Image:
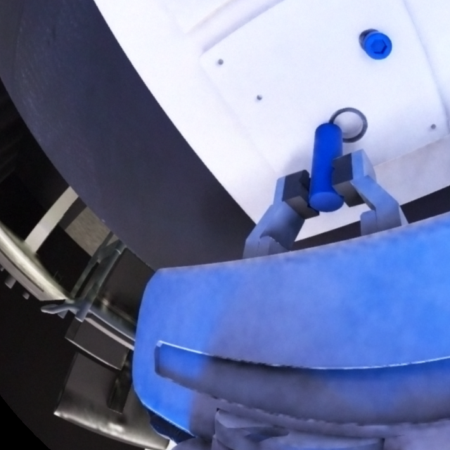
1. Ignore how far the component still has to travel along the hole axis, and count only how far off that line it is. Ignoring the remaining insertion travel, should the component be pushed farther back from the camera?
No.

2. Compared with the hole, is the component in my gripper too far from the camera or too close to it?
It's too far from the camera.

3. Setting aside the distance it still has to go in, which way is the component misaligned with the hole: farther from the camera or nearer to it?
Farther

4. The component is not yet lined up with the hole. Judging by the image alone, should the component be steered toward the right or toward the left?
Toward the right

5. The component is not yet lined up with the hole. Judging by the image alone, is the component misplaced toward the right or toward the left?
Toward the left

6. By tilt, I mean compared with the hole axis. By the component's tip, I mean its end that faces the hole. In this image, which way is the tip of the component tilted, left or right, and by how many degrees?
Right, 2 degrees

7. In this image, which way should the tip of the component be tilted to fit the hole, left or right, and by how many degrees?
Left, 2 degrees

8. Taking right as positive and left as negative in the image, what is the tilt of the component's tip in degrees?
2°

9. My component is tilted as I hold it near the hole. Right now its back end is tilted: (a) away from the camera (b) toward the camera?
a

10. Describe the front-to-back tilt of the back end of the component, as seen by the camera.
Leaning away from the camera
